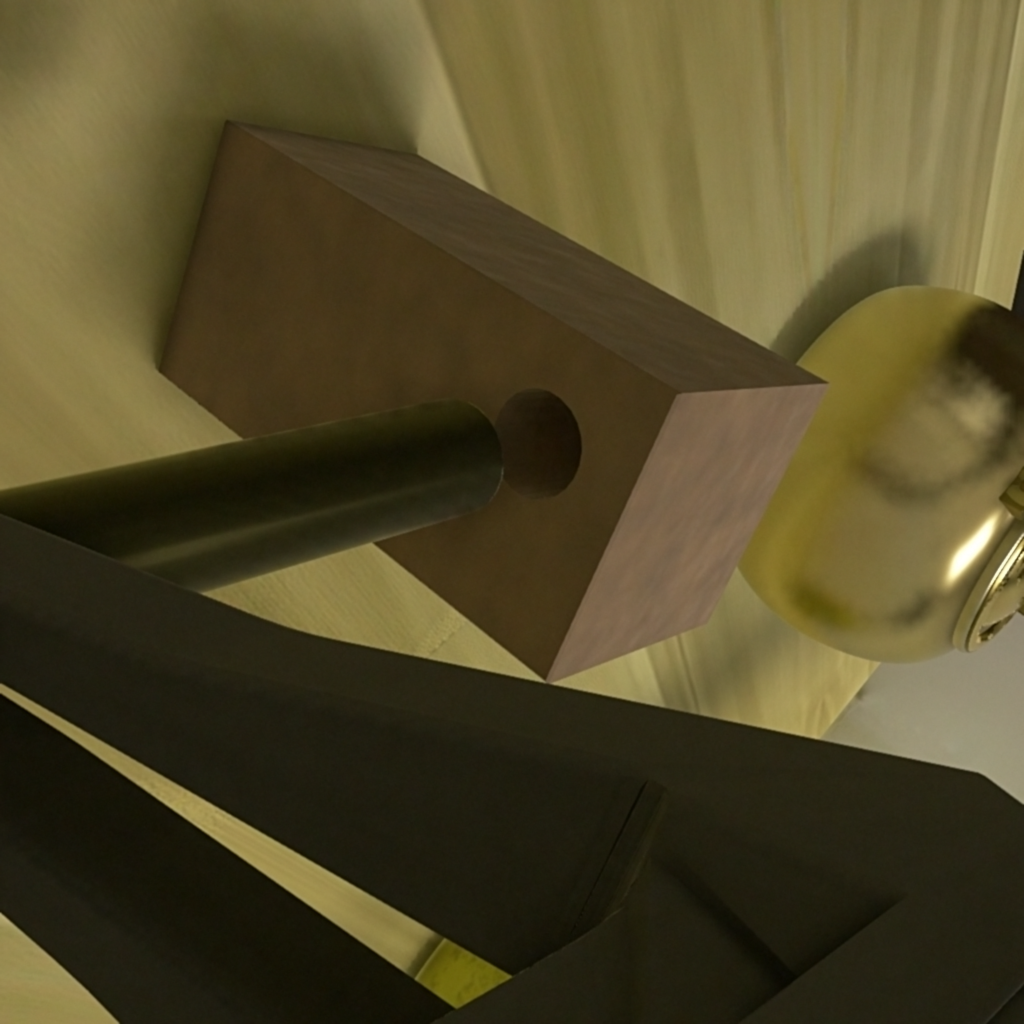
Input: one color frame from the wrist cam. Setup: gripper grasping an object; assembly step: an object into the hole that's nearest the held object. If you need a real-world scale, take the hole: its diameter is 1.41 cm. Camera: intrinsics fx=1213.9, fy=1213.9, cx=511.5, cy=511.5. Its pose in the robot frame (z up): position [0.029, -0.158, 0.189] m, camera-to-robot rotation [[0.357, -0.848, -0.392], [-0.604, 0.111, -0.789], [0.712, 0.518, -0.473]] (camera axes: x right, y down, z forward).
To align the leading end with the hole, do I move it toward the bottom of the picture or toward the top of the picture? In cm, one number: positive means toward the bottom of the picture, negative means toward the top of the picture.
-0.03

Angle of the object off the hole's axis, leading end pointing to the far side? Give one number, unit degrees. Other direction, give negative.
1

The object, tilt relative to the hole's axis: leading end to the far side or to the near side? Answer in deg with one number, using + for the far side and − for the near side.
1

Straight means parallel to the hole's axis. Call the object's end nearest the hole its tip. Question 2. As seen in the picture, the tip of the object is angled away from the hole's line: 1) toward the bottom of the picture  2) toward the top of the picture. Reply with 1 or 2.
2

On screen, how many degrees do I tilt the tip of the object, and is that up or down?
6°, down

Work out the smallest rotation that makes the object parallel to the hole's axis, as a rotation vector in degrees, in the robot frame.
[-4, 0, -4]

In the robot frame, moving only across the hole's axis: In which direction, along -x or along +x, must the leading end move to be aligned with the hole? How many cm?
0.07 cm -x

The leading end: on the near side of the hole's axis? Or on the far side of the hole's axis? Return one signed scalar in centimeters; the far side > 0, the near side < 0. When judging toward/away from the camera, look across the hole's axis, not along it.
-0.16

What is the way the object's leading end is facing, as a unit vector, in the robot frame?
[0.07, -0.99, -0.07]

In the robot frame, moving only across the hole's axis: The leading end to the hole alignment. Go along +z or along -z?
-z

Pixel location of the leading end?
(459, 455)

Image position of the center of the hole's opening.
(535, 444)

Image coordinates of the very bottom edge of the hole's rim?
(542, 499)

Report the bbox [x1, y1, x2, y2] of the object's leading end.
[414, 397, 507, 512]

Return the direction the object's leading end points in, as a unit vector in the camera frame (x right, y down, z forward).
[0.58, -0.21, 0.79]

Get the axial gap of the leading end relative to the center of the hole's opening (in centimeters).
1.73

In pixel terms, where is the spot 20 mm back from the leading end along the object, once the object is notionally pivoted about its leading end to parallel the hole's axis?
(335, 469)

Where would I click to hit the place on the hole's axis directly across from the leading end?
(448, 454)

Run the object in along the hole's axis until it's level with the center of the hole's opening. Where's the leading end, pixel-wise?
(546, 445)
